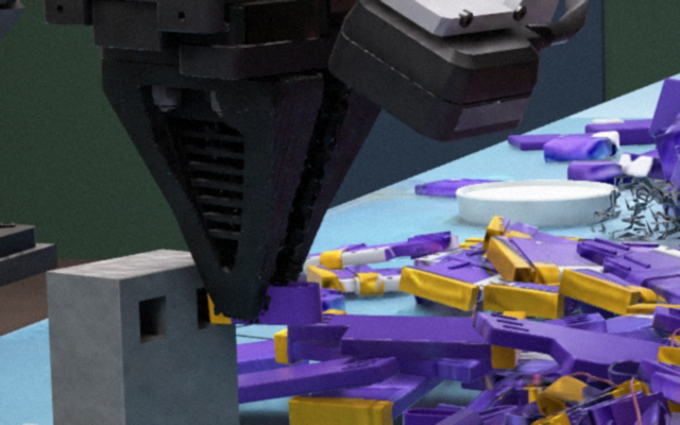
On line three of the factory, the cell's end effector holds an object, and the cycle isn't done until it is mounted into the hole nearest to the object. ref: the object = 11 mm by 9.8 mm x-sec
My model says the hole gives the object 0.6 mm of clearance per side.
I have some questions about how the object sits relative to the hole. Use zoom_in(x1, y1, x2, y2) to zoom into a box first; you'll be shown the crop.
zoom_in(150, 190, 340, 380)
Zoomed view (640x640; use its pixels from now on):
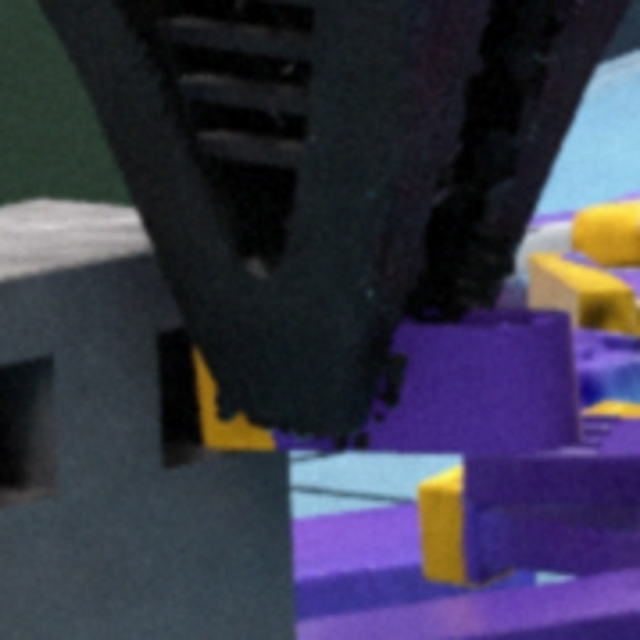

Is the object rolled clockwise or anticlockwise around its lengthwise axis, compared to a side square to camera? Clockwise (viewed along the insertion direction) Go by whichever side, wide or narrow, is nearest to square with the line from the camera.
anticlockwise

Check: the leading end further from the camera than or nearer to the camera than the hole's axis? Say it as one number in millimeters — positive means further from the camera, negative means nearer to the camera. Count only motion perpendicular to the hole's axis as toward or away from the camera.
-3

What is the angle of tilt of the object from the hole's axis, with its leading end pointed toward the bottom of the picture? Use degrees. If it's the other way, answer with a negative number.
+4

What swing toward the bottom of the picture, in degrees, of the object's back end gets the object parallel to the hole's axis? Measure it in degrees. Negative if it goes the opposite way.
+4
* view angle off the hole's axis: 48°
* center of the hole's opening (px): (202, 391)
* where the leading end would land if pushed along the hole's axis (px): (183, 373)
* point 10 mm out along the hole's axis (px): (287, 401)
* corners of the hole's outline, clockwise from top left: (157, 332), (241, 314), (246, 450), (162, 470)
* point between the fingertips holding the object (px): (338, 424)
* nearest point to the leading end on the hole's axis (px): (230, 395)
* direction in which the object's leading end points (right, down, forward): [-0.77, 0.01, 0.64]

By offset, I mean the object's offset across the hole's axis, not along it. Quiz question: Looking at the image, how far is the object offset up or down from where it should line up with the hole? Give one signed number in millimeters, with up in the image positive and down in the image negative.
+1 mm

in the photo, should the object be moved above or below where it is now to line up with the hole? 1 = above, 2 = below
2

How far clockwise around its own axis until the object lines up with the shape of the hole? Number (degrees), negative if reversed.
+1
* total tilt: 4°
